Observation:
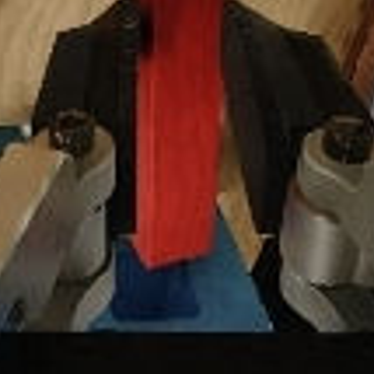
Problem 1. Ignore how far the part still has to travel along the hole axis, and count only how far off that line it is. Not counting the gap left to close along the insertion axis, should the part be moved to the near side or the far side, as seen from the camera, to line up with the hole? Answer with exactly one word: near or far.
near

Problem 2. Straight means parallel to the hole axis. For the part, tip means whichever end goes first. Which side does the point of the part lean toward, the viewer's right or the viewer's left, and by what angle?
The viewer's right, 6°

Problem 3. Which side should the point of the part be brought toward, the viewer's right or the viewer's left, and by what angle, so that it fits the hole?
The viewer's left, 6°

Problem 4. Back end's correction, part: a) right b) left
a

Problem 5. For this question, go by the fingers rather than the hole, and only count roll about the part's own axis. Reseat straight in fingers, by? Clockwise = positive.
+21°

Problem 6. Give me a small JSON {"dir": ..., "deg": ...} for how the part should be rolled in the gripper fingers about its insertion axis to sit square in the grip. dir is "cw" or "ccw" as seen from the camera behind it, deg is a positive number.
{"dir": "cw", "deg": 21}

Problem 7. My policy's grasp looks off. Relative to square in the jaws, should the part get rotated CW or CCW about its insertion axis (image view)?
CW

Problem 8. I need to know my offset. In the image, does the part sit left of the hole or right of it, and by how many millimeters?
Right of it, 2 mm

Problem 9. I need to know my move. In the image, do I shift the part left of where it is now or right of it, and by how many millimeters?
Left of it, 2 mm

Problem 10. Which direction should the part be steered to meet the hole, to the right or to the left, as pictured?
It should be steered to the left.

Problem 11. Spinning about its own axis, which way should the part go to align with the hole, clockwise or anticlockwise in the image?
It should go clockwise.

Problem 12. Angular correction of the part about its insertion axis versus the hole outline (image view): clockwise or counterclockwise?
clockwise
